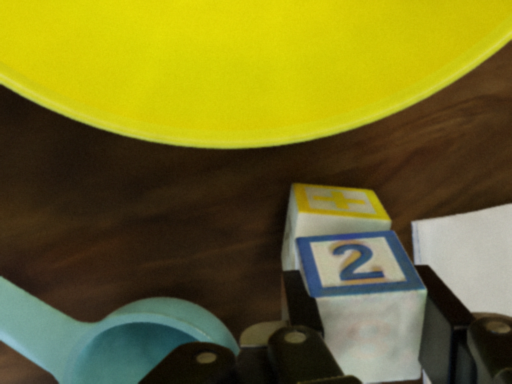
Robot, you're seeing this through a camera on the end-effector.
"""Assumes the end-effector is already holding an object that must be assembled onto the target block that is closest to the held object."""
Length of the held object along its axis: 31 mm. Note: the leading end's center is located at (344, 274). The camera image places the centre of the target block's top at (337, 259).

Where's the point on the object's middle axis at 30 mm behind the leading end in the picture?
(366, 340)

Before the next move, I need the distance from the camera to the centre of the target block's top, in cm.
18.6 cm

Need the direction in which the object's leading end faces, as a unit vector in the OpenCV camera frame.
[-0.05, -0.44, 0.90]

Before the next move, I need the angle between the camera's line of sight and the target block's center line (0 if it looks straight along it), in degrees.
29 degrees

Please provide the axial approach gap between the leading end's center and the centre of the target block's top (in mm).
6.3 mm

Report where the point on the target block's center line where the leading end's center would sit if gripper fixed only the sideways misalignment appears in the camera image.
(340, 268)

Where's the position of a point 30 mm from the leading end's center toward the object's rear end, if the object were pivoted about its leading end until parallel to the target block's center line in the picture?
(363, 331)

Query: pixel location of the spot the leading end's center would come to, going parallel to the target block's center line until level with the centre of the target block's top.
(340, 264)

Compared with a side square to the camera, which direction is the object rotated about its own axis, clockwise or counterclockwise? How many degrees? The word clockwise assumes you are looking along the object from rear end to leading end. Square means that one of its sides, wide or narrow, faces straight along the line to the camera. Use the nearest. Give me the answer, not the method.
Clockwise, 15 degrees

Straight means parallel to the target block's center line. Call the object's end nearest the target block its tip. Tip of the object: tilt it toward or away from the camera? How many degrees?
Away, 6°

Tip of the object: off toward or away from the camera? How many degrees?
Toward, 6°

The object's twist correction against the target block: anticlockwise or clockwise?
The twist correction is clockwise.

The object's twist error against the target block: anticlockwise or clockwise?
The twist error is anticlockwise.

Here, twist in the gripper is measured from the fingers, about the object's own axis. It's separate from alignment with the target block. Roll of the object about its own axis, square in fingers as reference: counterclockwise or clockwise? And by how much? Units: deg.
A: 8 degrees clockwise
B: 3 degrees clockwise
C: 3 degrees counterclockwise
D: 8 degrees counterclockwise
C

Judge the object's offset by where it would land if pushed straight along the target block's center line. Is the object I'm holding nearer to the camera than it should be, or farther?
It's farther than it should be.

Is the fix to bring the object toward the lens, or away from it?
Toward the lens, 2.3 mm.

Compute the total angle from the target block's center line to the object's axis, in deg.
6 degrees
